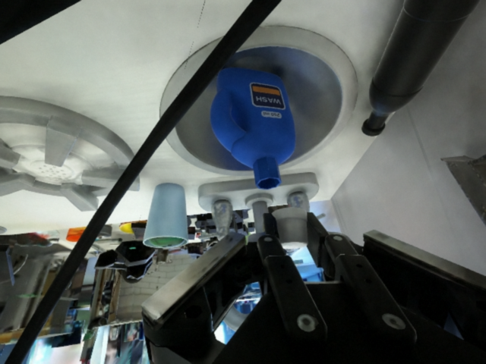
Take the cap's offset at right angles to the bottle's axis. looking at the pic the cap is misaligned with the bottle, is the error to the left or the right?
to the right
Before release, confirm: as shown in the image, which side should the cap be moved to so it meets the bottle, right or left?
Left
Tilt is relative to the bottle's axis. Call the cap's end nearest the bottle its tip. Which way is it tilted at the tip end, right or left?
right
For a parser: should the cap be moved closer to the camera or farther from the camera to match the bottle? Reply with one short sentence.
It should be moved closer to the camera.
